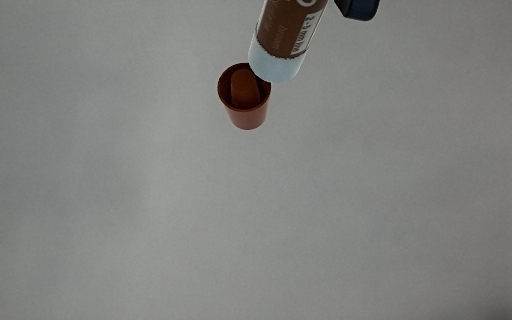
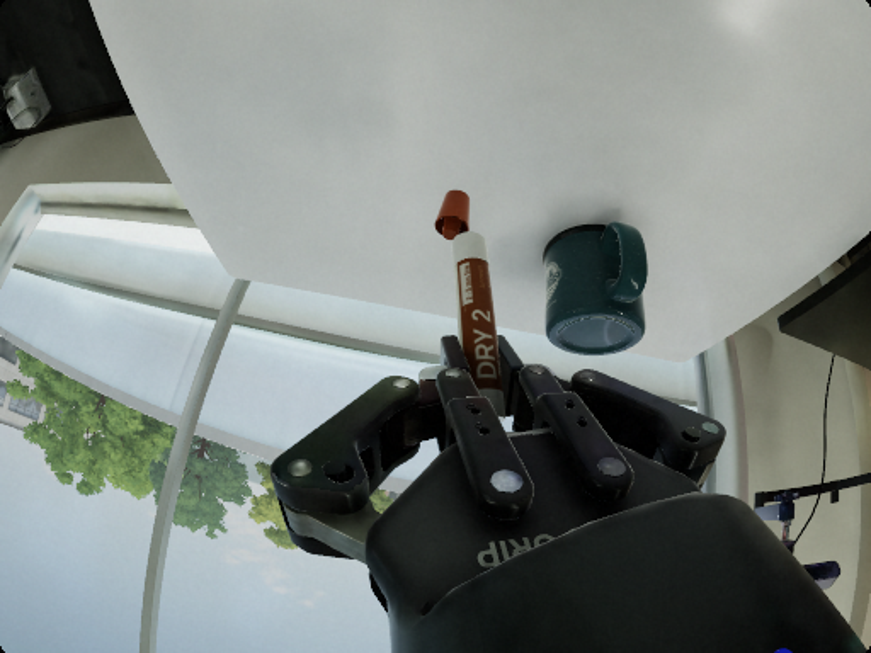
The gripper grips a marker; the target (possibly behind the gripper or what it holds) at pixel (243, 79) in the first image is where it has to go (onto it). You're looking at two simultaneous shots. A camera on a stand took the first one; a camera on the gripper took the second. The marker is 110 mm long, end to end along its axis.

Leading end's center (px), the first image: (273, 60)
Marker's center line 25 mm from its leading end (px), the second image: (473, 282)
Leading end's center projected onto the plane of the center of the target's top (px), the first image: (274, 69)
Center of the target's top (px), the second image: (450, 235)
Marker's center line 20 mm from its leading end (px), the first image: (286, 28)
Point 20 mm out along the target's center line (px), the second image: (444, 265)
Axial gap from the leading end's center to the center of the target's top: 6 mm
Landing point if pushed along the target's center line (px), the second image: (470, 233)
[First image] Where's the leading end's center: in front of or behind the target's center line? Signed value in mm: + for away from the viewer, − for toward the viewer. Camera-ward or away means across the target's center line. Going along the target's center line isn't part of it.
+3
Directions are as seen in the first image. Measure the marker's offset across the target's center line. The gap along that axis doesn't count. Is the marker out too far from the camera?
Yes
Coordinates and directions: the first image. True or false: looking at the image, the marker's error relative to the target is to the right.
True
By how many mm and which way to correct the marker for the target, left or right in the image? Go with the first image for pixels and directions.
11 mm left
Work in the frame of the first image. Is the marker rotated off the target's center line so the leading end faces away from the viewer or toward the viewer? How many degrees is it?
0.6 degrees toward
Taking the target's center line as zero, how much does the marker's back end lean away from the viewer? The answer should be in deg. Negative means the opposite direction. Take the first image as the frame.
+0.6
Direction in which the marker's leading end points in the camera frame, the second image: [-0.03, -0.88, 0.47]
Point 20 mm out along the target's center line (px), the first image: (239, 51)
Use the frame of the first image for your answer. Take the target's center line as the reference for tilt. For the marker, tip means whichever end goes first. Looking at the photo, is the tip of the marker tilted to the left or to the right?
To the left.
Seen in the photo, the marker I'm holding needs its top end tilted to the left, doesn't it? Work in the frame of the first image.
Yes
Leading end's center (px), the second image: (468, 242)
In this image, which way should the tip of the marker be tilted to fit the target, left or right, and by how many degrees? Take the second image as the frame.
Right, 11.4 degrees
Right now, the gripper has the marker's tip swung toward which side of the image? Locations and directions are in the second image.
Left
